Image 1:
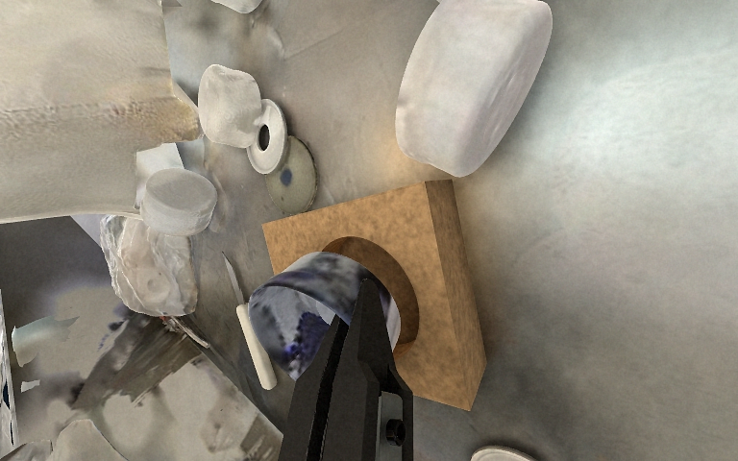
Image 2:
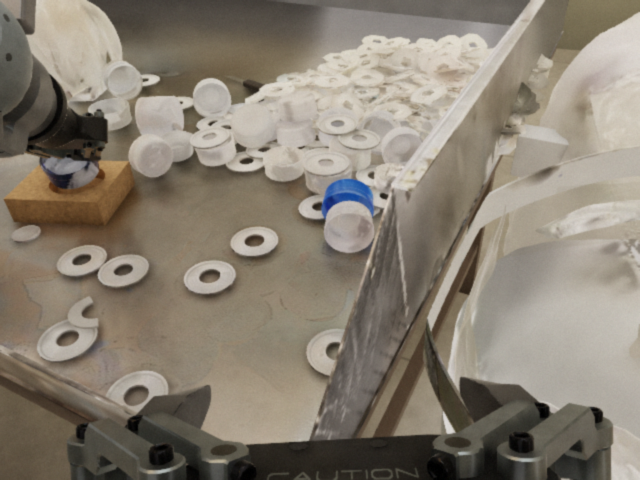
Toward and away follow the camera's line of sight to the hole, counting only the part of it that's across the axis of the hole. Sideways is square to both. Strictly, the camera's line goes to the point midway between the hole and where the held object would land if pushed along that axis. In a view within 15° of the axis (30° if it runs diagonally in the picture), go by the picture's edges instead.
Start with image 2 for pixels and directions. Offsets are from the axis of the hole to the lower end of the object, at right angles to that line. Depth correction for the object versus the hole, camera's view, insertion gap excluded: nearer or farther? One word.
nearer
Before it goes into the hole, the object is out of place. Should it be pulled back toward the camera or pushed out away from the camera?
Pulled back
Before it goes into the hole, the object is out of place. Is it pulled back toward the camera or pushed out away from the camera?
Pushed out
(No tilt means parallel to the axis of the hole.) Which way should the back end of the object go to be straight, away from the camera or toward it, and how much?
Away from the camera, 15.9 degrees.
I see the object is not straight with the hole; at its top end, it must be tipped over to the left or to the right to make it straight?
It must be tipped to the right.
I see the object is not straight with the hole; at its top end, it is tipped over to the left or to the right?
It is tipped to the left.
